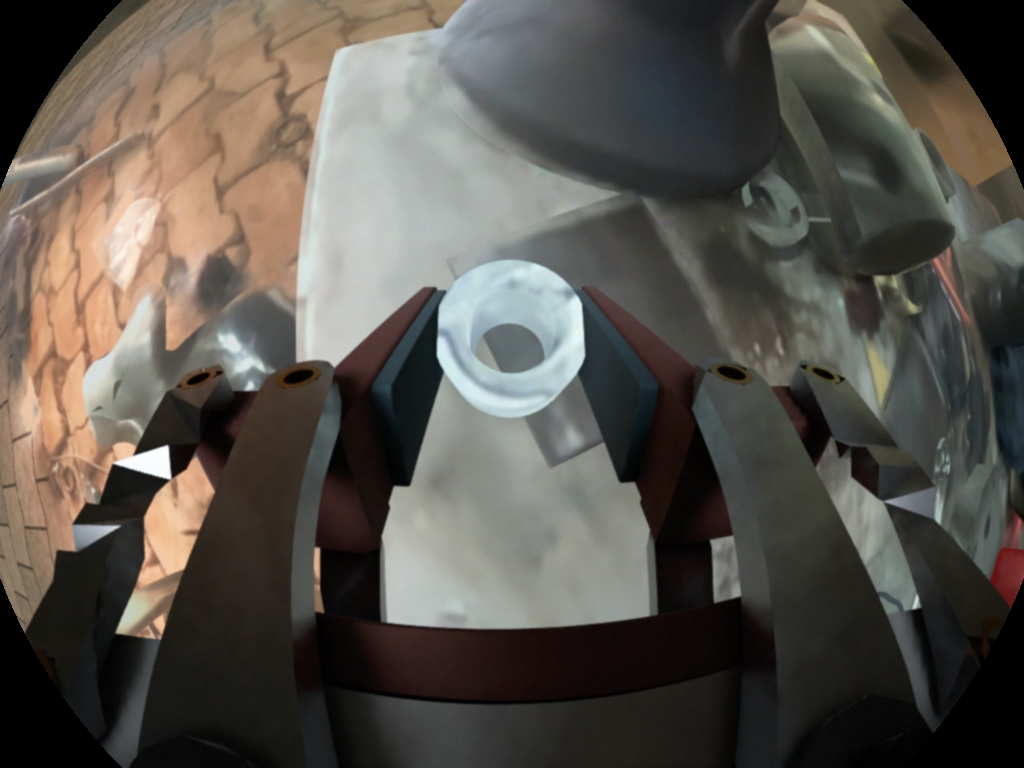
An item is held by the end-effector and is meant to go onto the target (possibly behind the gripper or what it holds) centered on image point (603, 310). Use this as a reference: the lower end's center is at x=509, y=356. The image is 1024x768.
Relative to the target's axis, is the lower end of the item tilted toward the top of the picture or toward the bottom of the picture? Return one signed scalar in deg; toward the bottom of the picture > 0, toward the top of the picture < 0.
4

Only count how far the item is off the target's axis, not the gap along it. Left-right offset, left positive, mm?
34 mm

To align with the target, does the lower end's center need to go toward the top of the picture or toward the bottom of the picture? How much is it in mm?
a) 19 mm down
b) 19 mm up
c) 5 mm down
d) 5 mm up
b

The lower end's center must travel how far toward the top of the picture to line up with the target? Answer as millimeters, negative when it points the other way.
19

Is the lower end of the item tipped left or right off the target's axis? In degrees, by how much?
Right, 1°

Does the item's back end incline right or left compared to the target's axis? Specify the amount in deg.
Left, 1°

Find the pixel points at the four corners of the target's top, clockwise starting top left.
x=444, y=259, x=639, y=188, x=739, y=366, x=546, y=473

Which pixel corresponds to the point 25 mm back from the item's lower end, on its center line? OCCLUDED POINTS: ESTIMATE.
x=511, y=331

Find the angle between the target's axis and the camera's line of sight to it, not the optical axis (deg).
24°

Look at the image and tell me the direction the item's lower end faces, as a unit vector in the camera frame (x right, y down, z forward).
[-0.02, 0.17, 0.98]

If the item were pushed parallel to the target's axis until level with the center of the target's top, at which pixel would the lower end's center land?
x=508, y=361
